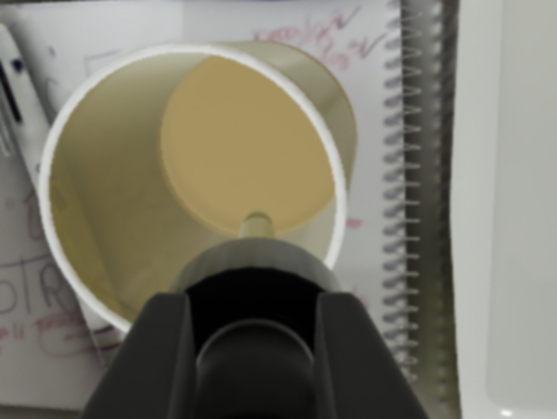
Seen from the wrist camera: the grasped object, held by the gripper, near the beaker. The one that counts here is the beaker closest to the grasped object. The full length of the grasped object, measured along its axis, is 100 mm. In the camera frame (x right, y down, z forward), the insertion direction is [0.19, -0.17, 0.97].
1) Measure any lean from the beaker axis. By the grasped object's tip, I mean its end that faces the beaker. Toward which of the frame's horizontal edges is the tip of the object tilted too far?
Toward the bottom edge

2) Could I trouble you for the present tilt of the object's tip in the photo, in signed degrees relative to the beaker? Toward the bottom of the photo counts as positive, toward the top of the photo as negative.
+2°
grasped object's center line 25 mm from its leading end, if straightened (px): (233, 258)

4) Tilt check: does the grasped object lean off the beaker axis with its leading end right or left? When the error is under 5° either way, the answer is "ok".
left

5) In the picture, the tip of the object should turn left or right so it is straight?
right

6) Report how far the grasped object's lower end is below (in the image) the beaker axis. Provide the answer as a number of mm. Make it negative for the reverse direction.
1.7

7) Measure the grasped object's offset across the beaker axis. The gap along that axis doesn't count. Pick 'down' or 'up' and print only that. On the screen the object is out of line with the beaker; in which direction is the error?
down
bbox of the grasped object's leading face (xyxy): [243, 208, 271, 236]
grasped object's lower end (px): (257, 222)
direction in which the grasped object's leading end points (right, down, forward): [0.03, -0.14, 0.99]
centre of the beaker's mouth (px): (186, 202)
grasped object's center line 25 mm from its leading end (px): (257, 254)
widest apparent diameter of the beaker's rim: 298 px
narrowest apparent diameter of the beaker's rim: 282 px
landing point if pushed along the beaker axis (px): (263, 213)
